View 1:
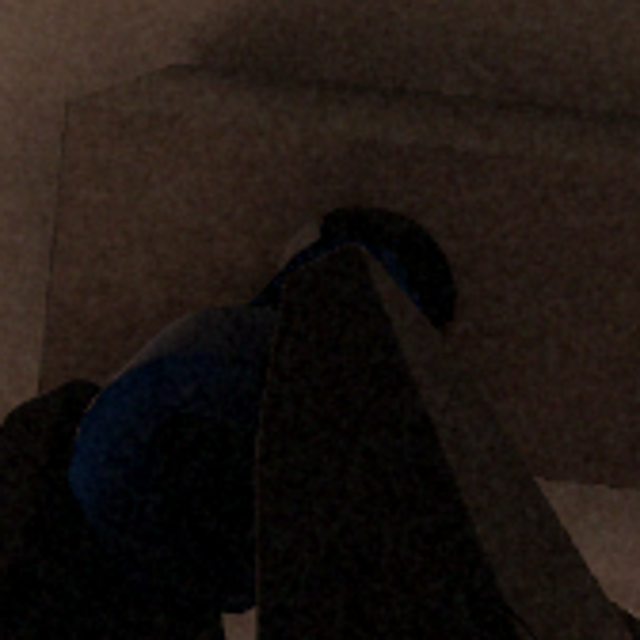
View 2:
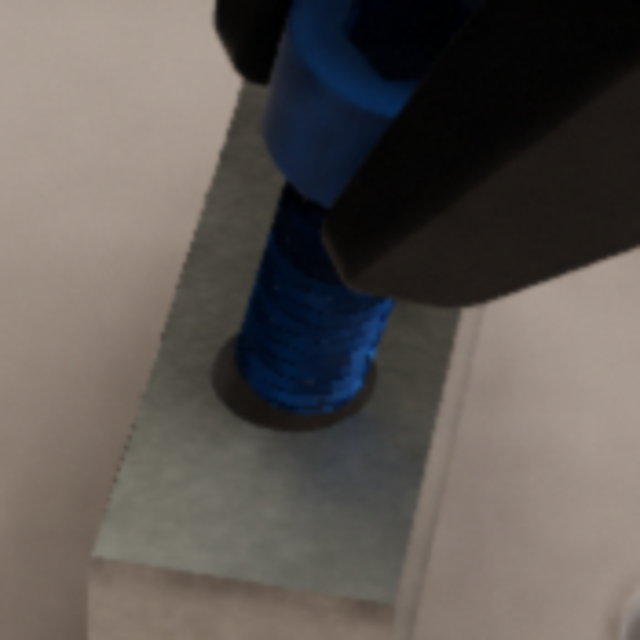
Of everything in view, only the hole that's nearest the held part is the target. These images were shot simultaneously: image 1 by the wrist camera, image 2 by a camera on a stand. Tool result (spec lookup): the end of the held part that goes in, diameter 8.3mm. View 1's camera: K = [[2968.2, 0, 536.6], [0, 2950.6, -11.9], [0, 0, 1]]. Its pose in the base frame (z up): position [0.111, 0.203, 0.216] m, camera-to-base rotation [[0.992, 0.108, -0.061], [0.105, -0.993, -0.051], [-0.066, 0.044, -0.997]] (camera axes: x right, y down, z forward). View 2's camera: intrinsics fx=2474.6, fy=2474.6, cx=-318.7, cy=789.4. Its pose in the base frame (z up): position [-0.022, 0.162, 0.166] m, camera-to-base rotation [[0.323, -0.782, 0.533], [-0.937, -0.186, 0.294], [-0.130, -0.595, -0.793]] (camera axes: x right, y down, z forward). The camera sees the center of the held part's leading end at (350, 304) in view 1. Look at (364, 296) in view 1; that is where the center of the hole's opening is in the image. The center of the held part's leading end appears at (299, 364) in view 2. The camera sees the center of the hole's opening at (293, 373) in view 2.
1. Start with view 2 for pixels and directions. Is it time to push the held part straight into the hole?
No. Swing the held part's back end 9° left and 7° away from the camera, pivoting on its leading end. Then guide it straight in.
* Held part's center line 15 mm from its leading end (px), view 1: (275, 393)
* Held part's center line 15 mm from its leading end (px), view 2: (354, 200)
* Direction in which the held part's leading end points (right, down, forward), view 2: [0.01, 0.47, 0.88]
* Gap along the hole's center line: 1.4 mm
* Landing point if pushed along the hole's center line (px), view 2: (297, 380)
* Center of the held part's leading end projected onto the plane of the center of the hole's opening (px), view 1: (353, 301)
